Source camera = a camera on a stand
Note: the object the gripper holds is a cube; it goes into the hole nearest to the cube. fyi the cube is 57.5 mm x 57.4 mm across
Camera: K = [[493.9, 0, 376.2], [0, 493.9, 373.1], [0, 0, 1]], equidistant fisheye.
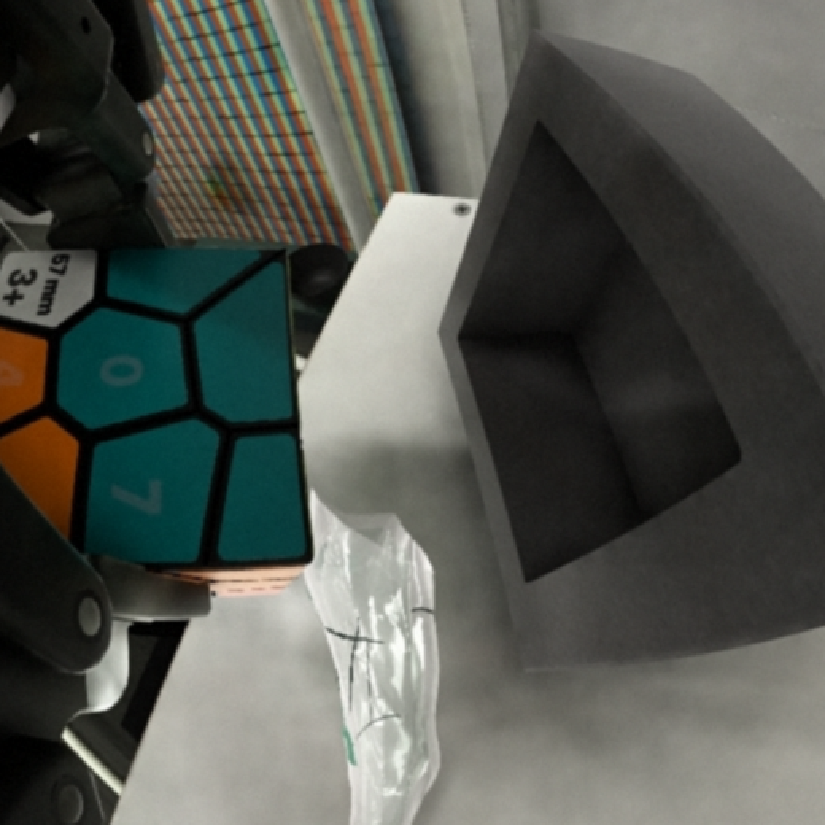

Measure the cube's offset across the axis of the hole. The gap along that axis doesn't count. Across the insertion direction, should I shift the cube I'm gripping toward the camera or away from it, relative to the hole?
I should shift it toward the camera.
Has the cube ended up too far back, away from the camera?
Yes
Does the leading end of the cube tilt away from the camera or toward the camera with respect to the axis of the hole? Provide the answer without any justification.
away
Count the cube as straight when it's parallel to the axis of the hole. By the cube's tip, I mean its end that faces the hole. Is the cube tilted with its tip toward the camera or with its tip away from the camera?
It's tilted 7° with its tip away from the camera.
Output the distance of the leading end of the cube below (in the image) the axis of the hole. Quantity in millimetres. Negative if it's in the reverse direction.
9.0
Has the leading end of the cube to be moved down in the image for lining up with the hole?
no
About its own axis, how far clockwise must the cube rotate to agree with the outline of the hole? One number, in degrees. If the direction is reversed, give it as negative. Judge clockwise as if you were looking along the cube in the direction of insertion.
-5
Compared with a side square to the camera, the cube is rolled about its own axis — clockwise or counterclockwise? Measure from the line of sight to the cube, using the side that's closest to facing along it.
counterclockwise
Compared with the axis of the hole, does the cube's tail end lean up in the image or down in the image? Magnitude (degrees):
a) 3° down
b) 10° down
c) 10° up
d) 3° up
d
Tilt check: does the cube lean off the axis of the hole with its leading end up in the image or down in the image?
down
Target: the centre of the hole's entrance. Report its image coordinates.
x=543, y=372
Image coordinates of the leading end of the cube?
x=282, y=444
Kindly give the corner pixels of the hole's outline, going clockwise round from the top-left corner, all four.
x=537, y=117, x=744, y=459, x=525, y=584, x=456, y=338
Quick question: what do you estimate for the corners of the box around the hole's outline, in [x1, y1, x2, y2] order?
[456, 117, 744, 584]
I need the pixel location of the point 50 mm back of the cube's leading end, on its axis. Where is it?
x=51, y=446
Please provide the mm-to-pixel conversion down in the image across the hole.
5.8
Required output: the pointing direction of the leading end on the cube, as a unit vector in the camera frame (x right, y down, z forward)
[0.96, 0.00, 0.30]
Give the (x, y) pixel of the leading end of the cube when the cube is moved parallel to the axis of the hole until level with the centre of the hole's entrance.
x=486, y=424
